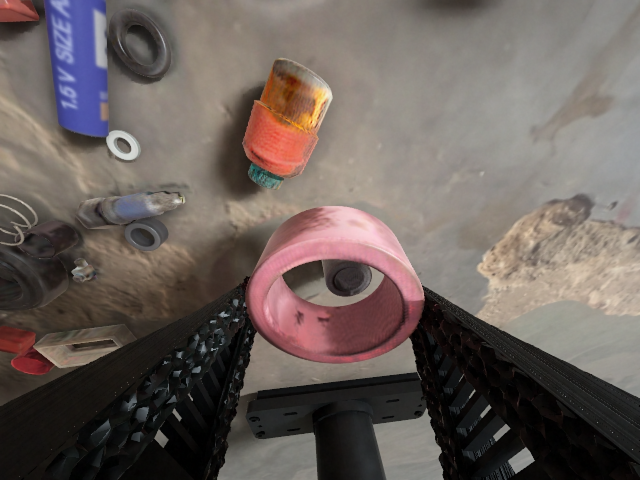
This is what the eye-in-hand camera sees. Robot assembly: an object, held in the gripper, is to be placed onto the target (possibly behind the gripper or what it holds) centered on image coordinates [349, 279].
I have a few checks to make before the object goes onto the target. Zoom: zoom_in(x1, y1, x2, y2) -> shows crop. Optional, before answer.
zoom_in(230, 160, 430, 360)
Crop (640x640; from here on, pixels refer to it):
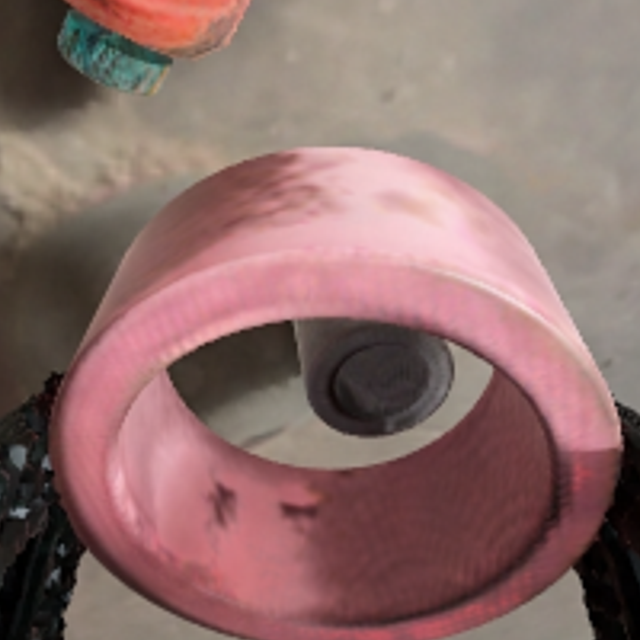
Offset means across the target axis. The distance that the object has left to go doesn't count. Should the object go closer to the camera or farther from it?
Farther
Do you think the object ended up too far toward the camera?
Yes
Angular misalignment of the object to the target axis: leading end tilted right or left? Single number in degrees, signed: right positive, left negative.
8.0
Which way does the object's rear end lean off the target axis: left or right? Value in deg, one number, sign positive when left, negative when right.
8.0
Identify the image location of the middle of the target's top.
(381, 383)
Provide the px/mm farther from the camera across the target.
4.1
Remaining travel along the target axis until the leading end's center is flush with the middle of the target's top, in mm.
7.2 mm
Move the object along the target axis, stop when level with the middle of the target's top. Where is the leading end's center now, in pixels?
(321, 323)
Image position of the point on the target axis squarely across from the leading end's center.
(390, 411)
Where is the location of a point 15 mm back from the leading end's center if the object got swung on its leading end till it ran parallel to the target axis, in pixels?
(342, 414)
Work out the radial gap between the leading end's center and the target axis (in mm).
18.2
